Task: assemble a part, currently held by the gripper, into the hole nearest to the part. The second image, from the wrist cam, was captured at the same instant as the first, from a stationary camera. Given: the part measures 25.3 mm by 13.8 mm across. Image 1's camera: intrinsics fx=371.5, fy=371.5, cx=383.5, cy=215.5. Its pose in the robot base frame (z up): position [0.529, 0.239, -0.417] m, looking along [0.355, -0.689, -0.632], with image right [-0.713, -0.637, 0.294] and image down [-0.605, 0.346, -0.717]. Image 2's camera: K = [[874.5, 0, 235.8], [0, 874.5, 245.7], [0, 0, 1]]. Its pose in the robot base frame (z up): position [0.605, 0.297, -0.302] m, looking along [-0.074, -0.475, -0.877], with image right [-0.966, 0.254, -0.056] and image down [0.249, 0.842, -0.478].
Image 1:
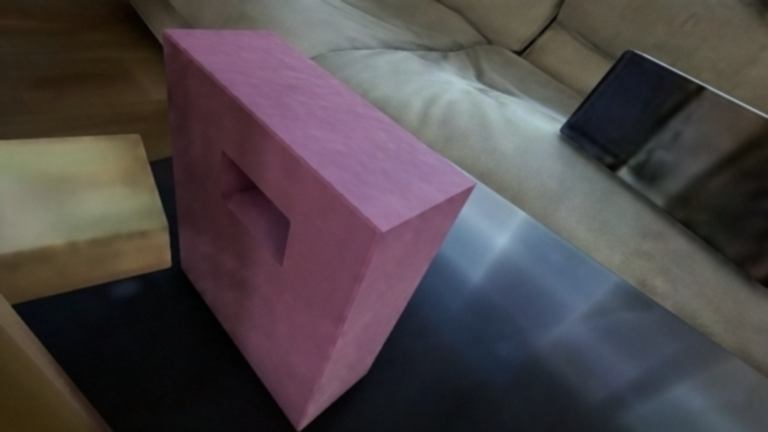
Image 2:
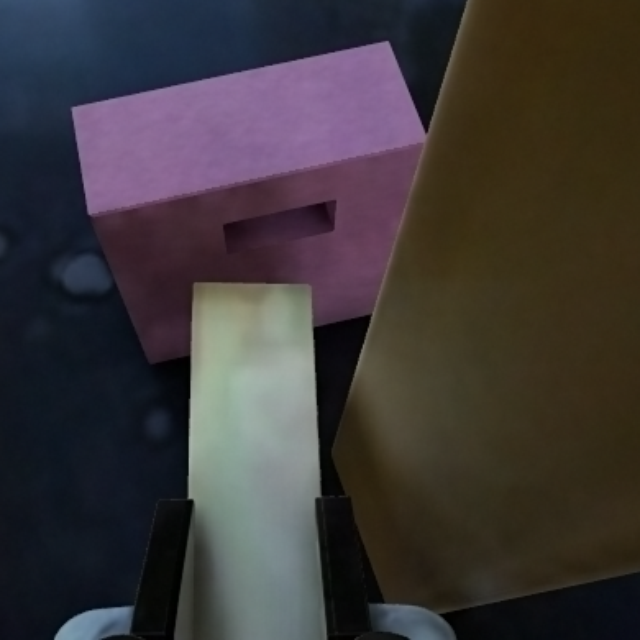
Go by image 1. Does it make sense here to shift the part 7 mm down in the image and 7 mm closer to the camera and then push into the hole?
Not yet. Swing the part's tail end 8.6° down in the image and 8.5° closer to the camera, pivoting on its leading end. Roll it 6.3° counterclockwise, as seen from its tail end. Then make that move, and guide it straight in.

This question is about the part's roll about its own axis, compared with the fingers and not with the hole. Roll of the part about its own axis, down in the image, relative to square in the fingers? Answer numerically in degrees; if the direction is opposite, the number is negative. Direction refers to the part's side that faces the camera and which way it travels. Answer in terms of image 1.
5.9

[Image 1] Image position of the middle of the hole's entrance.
(251, 207)

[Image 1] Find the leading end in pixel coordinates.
(155, 199)

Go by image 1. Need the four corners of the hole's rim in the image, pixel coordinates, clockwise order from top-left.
(221, 148), (290, 221), (282, 268), (220, 197)

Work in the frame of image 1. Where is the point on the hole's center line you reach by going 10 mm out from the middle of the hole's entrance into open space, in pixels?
(206, 223)

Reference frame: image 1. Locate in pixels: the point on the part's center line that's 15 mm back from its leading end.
(59, 212)

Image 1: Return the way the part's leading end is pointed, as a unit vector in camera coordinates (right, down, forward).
[0.79, -0.18, 0.58]

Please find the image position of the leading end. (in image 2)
(250, 296)

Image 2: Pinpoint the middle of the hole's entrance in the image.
(280, 227)

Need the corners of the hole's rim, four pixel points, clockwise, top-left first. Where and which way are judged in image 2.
(222, 224), (336, 199), (334, 231), (227, 254)

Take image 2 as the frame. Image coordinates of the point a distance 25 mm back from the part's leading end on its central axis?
(251, 406)

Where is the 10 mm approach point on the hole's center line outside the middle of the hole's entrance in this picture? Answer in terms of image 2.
(290, 265)

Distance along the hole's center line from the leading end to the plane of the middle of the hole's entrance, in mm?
15 mm

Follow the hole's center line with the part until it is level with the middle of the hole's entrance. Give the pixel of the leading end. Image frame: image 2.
(235, 237)

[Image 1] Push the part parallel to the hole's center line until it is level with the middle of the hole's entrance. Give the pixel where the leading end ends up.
(226, 180)
